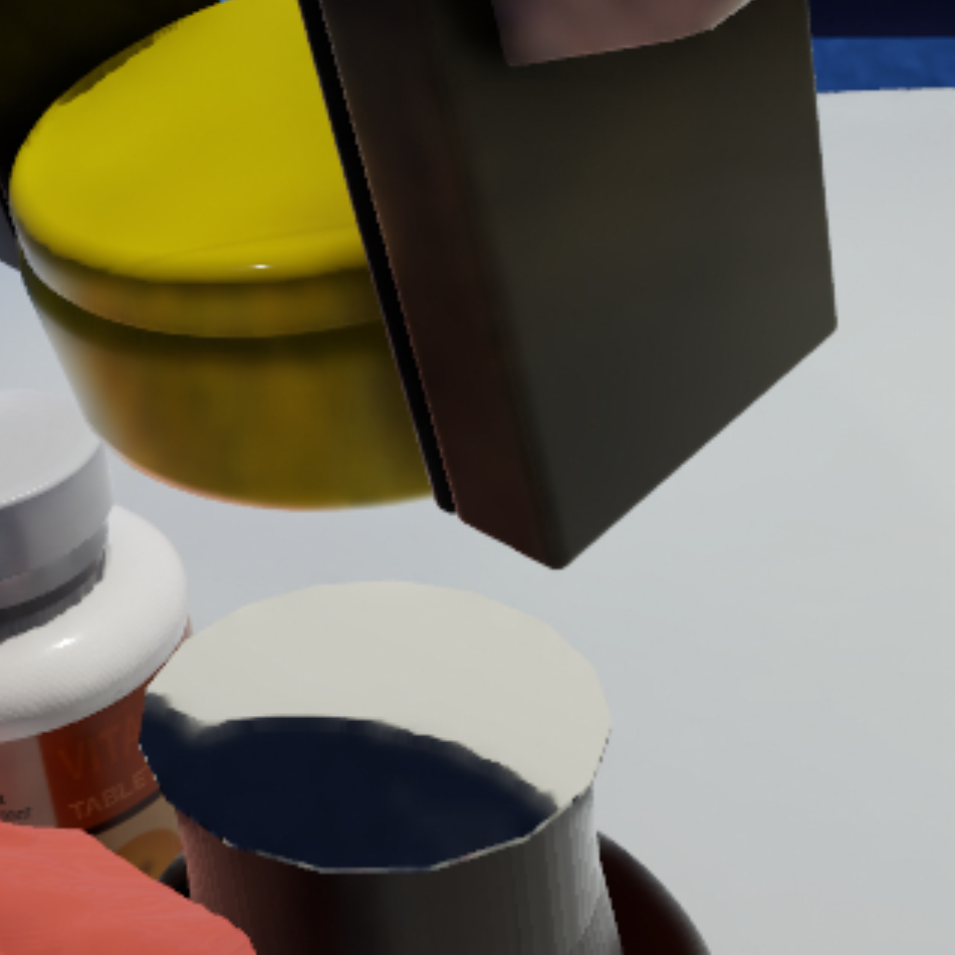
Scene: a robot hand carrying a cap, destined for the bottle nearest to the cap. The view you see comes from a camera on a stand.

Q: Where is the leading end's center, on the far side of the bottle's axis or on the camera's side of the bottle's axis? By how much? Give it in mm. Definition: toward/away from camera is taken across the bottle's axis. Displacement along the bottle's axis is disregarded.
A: Camera's side, 11.3 mm

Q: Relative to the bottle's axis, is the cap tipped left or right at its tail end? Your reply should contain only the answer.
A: Left

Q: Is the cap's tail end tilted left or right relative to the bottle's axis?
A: Left

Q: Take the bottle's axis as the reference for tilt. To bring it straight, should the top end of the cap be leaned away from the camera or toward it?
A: Lean it 12 degrees away from the camera.

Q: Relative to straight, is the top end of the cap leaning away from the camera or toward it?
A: It leans 12 degrees toward the camera.

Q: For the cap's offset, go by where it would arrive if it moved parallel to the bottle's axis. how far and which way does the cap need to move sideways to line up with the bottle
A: 4.3 mm left

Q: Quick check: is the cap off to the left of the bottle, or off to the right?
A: It's off to the right.
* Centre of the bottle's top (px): (363, 704)
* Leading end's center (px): (369, 296)
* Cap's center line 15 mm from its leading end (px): (317, 88)
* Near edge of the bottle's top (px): (382, 870)
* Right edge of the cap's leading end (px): (705, 228)
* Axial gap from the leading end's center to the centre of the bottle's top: 38.4 mm
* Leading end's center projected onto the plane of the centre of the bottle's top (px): (436, 799)
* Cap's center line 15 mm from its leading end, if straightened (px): (339, 66)
